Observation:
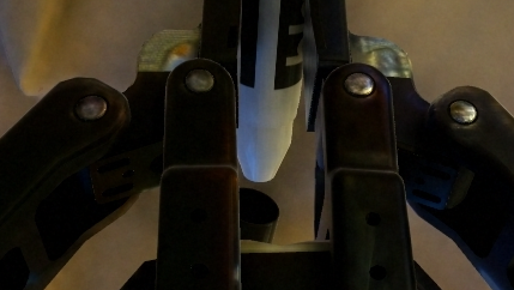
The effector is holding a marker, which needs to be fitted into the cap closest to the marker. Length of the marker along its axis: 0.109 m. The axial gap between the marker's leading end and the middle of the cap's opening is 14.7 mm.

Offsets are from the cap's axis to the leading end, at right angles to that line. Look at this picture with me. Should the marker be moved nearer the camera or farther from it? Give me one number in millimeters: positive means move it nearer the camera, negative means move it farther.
-6.1 mm
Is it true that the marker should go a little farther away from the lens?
Yes
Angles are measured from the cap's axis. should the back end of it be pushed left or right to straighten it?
right
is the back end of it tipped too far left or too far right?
left
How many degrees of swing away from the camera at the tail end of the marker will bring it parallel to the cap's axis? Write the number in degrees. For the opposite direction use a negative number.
3
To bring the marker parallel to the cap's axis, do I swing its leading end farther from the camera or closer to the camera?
Closer
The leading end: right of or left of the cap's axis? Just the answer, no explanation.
Left
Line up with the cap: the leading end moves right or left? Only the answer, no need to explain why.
Right
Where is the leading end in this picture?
(259, 172)
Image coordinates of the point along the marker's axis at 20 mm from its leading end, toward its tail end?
(263, 103)
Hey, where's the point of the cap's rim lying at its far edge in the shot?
(256, 190)
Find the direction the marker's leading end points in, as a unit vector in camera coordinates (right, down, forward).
[-0.11, 0.85, 0.52]
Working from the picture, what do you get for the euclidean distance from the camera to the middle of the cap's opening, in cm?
21.1 cm
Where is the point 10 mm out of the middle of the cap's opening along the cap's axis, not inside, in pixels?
(262, 175)
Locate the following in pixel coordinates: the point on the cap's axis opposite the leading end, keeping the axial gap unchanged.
(267, 161)
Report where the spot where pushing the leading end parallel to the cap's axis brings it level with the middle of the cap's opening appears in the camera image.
(243, 217)
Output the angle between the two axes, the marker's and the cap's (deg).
13
